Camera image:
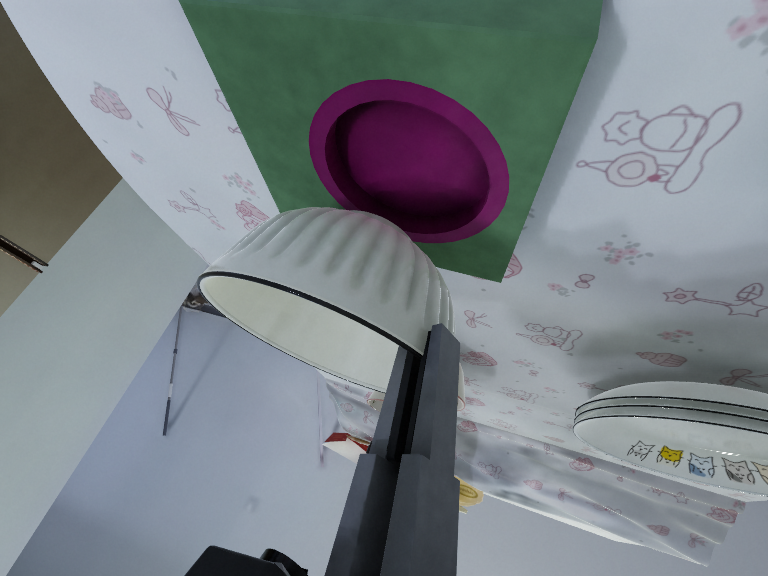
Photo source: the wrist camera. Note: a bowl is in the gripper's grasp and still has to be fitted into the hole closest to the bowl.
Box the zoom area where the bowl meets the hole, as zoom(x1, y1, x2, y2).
zoom(170, 0, 630, 460)
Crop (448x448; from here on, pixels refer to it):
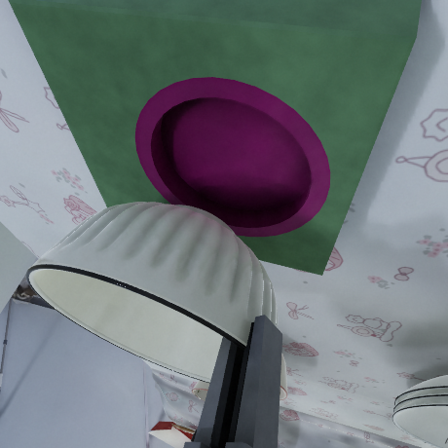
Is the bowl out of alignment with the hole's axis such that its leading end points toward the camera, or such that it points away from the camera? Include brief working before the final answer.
If it were straight, the bowl would be seen about 58° from end-on
It's seen about 60° from end-on
Its rear end leans 60 - 58 = 2° away from the camera, so its leading end points toward the camera
So: Toward
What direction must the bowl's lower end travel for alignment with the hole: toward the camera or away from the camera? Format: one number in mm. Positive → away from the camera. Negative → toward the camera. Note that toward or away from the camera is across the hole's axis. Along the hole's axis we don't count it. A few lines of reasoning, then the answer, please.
Leading end at (198, 234), hole at (227, 174)
Gap along the axis ≈ 16.5 mm
Pushed straight in, it lands at (208, 211)
Its miss has a component of 40.9 px away from the camera
Scale that way ≈ 1.25 px/mm
Offset = 40.9 / 1.25 = 32.7 mm
So: -32.7
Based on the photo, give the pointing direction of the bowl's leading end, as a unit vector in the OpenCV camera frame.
[0.36, -0.84, 0.40]
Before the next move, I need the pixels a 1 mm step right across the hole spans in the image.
2.1
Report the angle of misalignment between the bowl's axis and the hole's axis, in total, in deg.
3 deg
